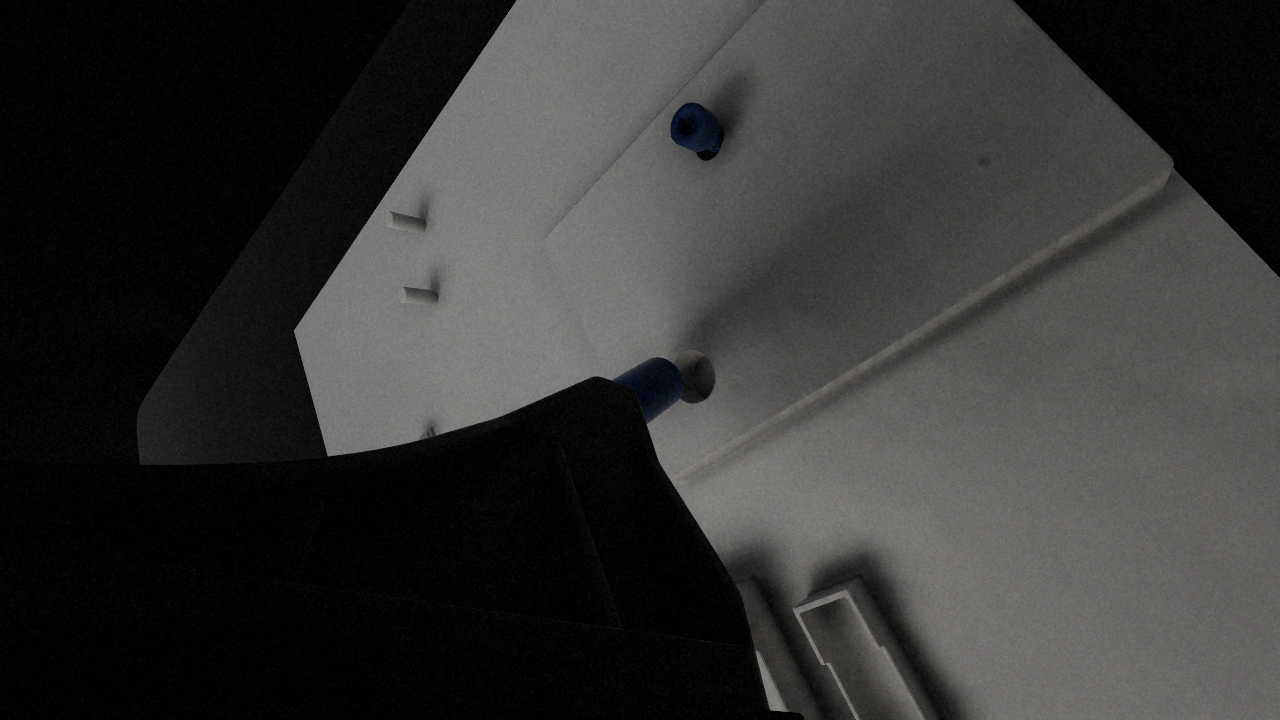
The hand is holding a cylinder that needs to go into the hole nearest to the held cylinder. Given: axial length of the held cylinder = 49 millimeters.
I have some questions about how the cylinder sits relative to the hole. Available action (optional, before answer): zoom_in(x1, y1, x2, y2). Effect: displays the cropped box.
zoom_in(610, 320, 740, 450)
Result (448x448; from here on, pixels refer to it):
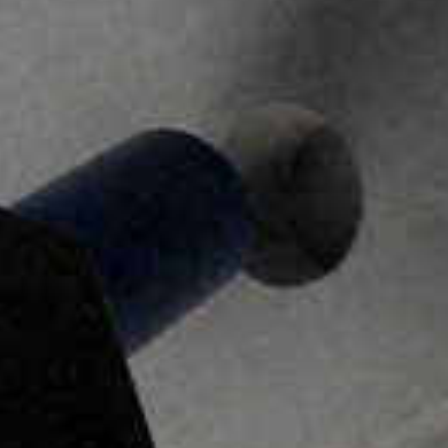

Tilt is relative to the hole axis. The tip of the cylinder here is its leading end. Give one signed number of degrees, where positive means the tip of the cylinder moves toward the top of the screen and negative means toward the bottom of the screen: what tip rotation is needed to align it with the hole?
-17

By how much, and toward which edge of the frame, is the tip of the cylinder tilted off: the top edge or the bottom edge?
17° toward the top edge

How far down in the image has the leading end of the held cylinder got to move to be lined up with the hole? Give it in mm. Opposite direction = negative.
-1.1

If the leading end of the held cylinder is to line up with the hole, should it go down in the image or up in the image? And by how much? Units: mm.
up, 1.1 mm

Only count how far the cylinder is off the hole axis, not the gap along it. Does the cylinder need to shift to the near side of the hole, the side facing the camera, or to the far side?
near

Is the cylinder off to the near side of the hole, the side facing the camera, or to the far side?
far
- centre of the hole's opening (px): (282, 196)
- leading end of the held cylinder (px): (176, 211)
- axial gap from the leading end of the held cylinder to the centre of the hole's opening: 14.0 mm
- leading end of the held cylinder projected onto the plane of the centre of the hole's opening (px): (262, 209)
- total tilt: 18 deg
